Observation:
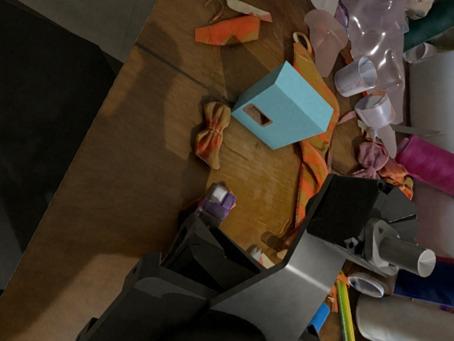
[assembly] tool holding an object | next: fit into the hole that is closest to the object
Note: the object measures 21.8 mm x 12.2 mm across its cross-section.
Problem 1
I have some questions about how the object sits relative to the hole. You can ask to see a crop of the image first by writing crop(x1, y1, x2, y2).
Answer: crop(200, 70, 380, 250)
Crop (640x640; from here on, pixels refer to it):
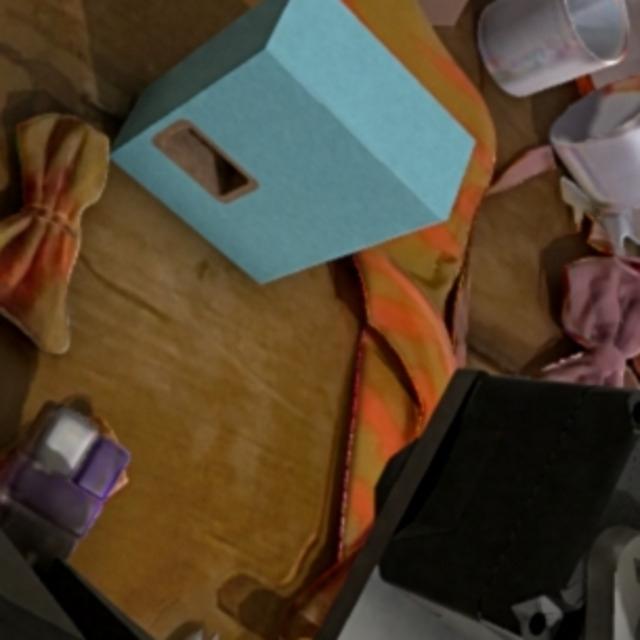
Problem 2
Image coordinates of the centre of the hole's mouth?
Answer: (204, 163)
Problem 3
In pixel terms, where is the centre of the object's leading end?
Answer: (90, 422)
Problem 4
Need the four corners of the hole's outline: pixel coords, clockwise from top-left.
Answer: (158, 144), (188, 125), (252, 182), (220, 198)
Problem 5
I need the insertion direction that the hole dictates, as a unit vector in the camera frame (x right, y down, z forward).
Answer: [0.42, -0.82, 0.39]
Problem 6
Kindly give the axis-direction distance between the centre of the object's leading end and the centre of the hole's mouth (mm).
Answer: 82.8 mm
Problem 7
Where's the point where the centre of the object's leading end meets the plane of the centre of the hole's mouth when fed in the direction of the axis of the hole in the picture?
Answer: (224, 156)
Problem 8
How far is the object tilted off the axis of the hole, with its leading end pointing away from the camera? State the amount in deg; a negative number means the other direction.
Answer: -16
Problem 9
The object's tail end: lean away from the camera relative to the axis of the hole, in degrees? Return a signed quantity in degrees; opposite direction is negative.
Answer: 16
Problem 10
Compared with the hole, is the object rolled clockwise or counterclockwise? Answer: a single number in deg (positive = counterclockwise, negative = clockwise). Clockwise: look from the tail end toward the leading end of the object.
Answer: 2
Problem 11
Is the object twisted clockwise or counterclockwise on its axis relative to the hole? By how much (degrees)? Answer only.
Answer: Counterclockwise, 2°
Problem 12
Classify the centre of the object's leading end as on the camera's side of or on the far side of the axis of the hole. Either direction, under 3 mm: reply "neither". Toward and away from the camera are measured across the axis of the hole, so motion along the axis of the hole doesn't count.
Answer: Camera's side
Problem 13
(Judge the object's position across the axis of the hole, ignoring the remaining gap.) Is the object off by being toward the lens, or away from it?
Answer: Toward the lens, 6.5 mm.
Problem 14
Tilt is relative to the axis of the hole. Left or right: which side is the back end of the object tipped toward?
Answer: Left
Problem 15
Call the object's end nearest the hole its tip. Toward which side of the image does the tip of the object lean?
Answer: Right
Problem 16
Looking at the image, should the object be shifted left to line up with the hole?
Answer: Yes
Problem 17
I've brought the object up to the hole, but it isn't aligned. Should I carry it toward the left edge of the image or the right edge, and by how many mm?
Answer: The left edge, 3.8 mm
